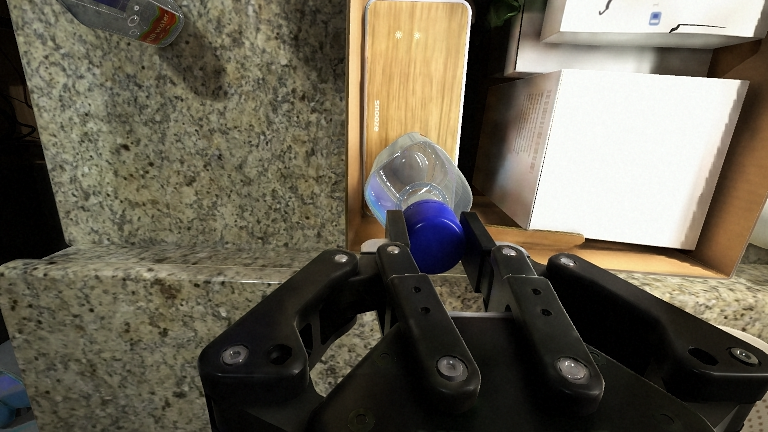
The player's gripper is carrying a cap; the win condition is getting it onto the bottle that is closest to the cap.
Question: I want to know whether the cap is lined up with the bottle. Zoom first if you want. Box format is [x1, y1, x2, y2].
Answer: [370, 160, 480, 270]
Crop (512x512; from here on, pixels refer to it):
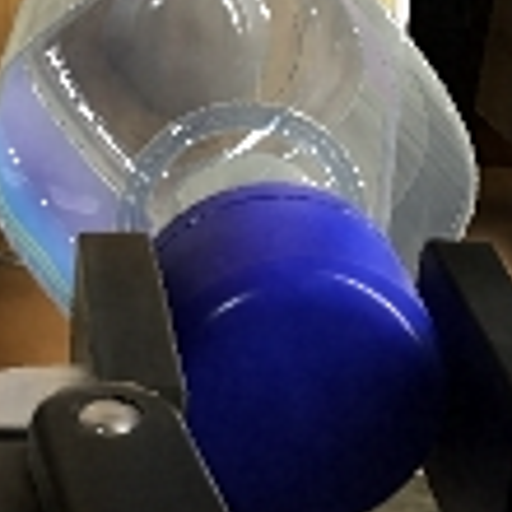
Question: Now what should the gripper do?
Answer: Tilt the cap's rear end 8 deg to the near side, pivoting on its leading end. Then guide it straight on.
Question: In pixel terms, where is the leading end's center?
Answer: (264, 314)
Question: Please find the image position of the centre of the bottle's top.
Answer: (256, 274)
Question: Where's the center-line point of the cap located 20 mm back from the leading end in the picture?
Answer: (296, 404)
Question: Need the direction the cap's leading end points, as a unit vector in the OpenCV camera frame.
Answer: [-0.04, -0.40, 0.91]
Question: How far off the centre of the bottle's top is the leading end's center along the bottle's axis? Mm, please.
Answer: 14.3 mm
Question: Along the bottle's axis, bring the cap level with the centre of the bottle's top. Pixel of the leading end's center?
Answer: (252, 275)
